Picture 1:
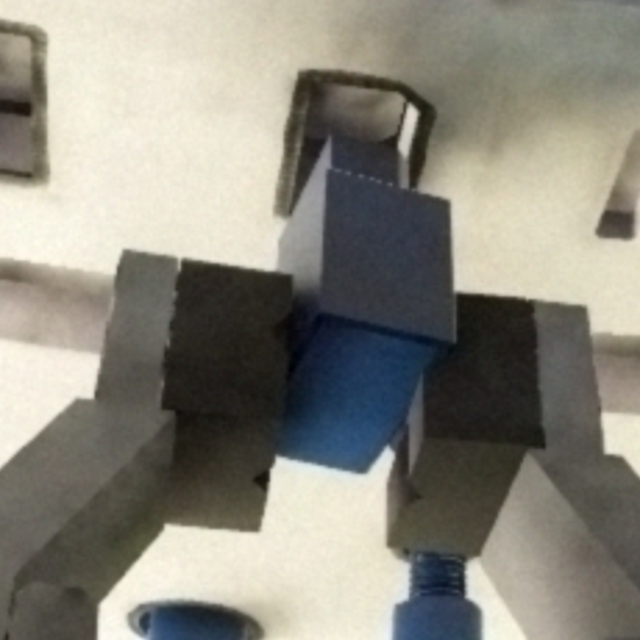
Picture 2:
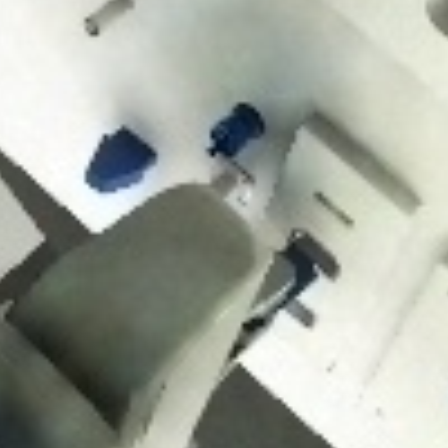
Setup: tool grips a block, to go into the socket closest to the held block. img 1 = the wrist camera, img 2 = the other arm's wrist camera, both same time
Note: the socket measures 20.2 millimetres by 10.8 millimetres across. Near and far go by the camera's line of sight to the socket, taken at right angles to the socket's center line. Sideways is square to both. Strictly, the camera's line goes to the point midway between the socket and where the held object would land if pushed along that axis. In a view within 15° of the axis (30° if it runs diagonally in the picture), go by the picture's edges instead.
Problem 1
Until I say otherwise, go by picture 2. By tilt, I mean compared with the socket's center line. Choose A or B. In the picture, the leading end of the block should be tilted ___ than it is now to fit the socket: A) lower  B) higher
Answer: B

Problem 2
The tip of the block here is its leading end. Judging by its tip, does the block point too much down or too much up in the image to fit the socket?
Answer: down

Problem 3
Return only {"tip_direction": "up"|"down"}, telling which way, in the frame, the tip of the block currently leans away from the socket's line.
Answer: {"tip_direction": "down"}

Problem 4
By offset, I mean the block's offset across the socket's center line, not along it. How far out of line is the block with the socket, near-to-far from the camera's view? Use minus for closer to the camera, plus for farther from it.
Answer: +0.8 mm

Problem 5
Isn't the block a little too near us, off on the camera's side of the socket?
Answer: No

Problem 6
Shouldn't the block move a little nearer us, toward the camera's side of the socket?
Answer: Yes

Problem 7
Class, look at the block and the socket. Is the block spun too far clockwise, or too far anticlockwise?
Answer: clockwise

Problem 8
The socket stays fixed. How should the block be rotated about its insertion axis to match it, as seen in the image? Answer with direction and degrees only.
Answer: counterclockwise 12 degrees
